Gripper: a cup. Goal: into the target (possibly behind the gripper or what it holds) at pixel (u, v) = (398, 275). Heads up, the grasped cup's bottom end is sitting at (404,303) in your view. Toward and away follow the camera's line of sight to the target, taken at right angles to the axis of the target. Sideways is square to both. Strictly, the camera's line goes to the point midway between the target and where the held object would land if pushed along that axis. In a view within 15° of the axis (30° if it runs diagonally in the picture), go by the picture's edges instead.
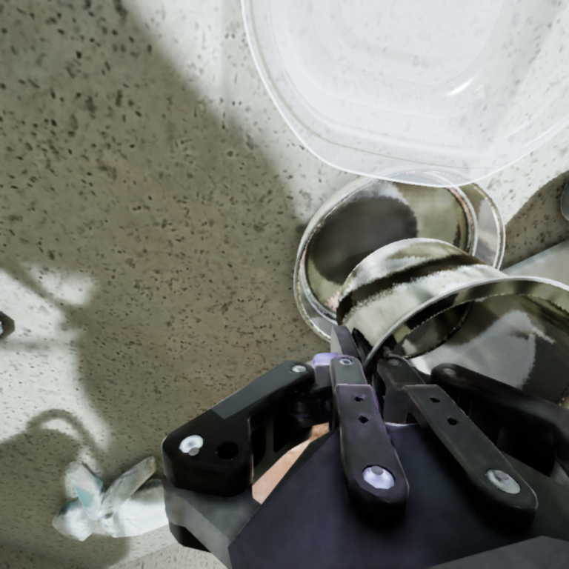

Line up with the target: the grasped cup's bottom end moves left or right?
right

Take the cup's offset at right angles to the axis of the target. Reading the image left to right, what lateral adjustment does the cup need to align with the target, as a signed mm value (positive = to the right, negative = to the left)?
+6 mm

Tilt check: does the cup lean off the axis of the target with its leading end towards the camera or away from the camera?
away

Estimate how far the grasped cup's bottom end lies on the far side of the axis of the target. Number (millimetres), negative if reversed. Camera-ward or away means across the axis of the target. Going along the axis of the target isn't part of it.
+10

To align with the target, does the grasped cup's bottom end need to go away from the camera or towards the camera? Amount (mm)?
towards, 10 mm
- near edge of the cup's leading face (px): (368,253)
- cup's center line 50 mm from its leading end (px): (444,352)
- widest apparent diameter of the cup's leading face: 143 px
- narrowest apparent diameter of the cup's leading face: 113 px
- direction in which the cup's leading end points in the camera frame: [-0.05, -0.43, 0.90]
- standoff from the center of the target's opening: 14 mm
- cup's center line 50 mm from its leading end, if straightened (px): (445,363)
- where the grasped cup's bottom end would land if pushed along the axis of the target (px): (396,291)
